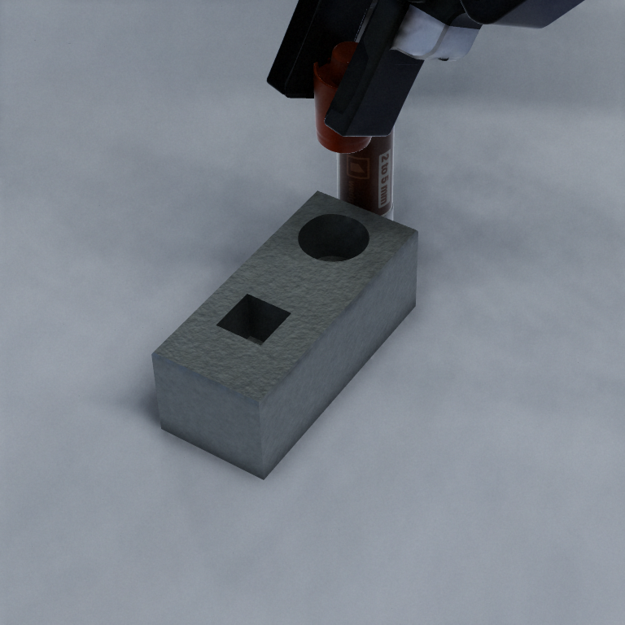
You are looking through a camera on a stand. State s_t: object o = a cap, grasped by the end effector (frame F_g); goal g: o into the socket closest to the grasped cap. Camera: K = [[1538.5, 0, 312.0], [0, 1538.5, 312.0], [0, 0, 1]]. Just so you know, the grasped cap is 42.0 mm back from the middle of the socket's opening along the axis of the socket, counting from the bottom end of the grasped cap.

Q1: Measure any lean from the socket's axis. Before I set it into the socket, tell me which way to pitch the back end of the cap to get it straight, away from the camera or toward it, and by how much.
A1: Away from the camera by 4°
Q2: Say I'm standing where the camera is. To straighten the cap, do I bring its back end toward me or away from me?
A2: Away
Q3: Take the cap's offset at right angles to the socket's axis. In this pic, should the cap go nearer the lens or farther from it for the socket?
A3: Farther
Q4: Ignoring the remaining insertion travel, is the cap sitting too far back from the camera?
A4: No.
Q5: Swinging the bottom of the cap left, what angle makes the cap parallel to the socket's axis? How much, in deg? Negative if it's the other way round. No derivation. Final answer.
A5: -4
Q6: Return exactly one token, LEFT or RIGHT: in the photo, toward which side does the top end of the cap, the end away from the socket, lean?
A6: RIGHT
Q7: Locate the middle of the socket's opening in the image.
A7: (333, 237)
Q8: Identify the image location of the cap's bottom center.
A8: (343, 135)
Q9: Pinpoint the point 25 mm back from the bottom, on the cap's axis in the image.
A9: (349, 61)
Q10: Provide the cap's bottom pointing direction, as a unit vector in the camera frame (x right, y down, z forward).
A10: [-0.04, 0.67, 0.74]
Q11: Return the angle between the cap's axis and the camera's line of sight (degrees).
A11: 49 deg
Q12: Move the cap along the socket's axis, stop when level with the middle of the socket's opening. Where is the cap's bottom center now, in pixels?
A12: (344, 252)
